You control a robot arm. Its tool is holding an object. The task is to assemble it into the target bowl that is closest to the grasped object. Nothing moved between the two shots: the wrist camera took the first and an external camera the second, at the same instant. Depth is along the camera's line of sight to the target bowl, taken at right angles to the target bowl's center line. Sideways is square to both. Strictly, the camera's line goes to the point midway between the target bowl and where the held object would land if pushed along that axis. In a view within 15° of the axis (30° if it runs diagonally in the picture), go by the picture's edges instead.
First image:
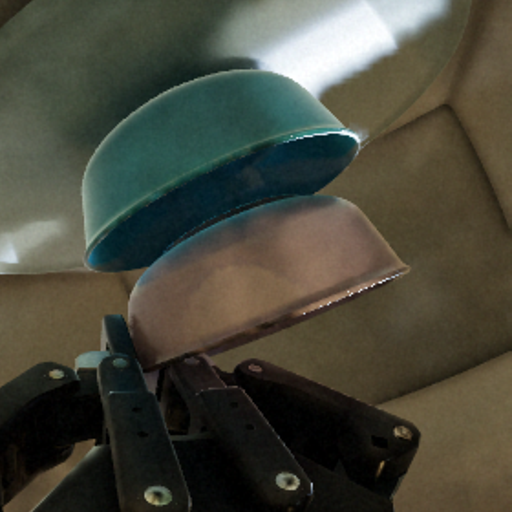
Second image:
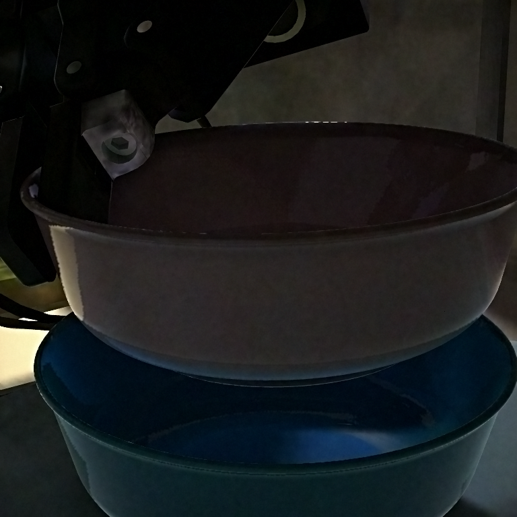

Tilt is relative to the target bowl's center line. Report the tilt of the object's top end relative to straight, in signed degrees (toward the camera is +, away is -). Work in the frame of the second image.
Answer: -4°

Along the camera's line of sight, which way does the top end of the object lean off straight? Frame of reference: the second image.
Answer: Away from the camera

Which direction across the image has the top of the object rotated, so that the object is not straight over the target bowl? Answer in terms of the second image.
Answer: Left

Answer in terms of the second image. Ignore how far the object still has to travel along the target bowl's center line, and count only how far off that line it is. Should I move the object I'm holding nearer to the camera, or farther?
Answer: I should move it farther.

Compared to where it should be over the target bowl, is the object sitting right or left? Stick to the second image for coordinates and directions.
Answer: right
